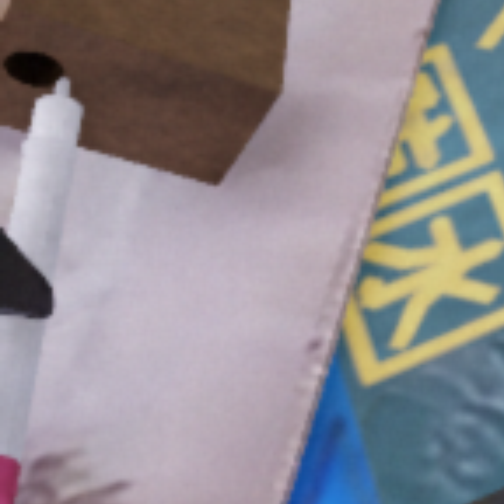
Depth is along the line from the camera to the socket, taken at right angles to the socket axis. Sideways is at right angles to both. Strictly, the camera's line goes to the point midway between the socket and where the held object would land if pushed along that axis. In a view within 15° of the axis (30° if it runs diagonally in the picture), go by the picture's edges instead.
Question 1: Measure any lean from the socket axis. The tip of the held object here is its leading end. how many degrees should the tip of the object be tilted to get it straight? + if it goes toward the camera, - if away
-6°

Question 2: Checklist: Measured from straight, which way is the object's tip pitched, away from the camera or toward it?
The tip is pitched 6° toward the camera.

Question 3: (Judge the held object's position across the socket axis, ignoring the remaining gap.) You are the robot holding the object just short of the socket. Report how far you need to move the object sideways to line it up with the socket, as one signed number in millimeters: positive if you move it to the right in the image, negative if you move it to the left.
-6.4 mm

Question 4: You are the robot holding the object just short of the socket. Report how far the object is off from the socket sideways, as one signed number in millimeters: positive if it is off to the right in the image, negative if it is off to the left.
+6.4 mm
